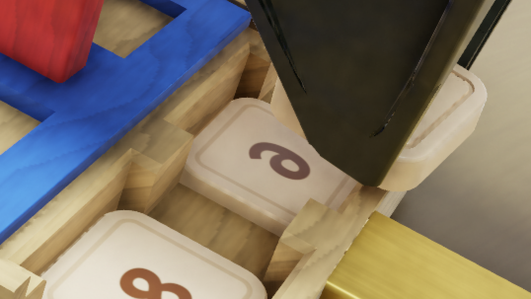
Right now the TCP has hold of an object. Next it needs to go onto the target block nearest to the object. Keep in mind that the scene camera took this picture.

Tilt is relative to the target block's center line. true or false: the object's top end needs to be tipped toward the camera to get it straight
false

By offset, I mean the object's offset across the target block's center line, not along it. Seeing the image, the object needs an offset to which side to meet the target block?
The left

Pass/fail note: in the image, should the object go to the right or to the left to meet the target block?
To the left

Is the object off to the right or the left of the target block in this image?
The right

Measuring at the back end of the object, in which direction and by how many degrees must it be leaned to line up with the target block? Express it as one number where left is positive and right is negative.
-4°

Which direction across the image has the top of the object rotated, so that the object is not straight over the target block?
Left

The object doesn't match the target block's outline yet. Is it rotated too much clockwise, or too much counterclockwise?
It's rotated too much clockwise.
